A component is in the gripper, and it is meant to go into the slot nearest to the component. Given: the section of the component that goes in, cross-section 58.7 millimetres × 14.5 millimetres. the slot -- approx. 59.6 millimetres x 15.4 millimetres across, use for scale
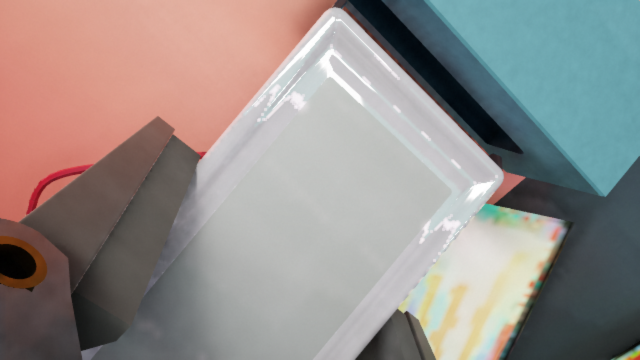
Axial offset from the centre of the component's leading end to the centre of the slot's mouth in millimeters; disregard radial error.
4.3 mm
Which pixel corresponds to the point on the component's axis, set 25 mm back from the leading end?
(359, 164)
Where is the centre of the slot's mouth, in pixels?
(433, 73)
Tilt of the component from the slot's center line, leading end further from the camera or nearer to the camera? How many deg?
1.5 degrees nearer
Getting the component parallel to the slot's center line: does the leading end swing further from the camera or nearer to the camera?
Further
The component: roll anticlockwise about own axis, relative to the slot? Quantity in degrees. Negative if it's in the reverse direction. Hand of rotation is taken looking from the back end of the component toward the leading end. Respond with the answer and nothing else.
-1.1
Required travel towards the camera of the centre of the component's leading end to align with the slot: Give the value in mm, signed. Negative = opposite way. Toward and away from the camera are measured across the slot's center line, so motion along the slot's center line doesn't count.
-4.5
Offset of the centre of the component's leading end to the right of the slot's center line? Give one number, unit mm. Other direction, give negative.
0.3
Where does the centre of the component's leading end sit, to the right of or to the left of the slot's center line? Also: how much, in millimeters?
0.3 mm right
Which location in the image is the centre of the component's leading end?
(427, 83)
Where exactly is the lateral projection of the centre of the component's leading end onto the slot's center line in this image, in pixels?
(422, 86)
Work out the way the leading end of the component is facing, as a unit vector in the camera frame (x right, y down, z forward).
[0.64, -0.77, 0.01]
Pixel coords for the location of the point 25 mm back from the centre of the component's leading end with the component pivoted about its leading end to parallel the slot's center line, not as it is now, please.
(358, 164)
